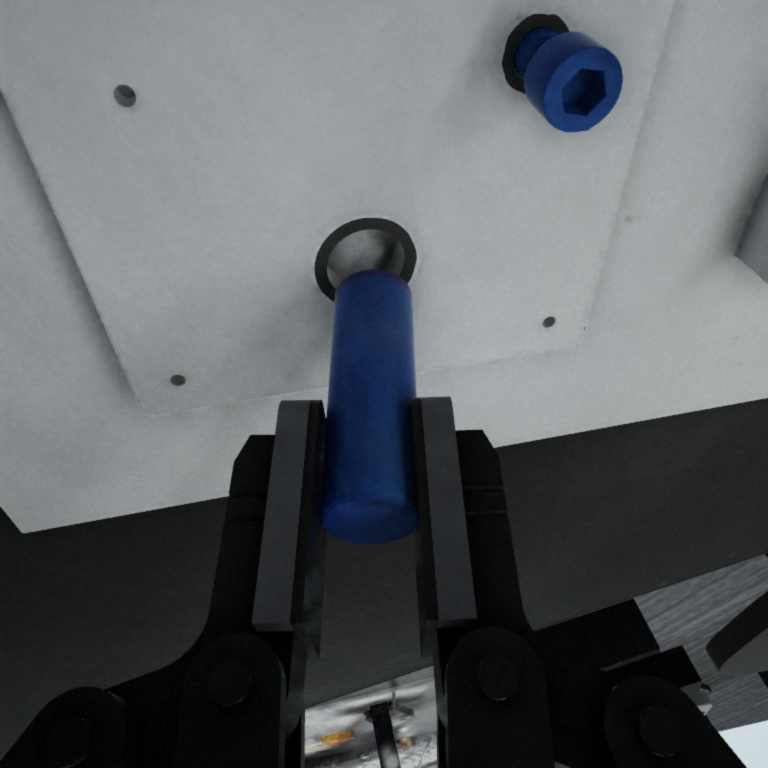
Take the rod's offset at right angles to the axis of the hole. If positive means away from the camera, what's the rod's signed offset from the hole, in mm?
+4.1 mm

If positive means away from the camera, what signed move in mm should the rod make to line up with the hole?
-4.1 mm

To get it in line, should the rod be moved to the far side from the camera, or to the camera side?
To the camera side, 4.1 mm.

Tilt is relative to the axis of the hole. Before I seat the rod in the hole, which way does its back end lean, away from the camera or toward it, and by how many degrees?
Away from the camera, by 3 degrees.

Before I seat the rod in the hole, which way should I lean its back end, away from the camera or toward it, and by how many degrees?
Toward the camera, by 3 degrees.

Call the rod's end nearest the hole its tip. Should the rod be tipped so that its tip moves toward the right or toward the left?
Its tip should move toward the left.
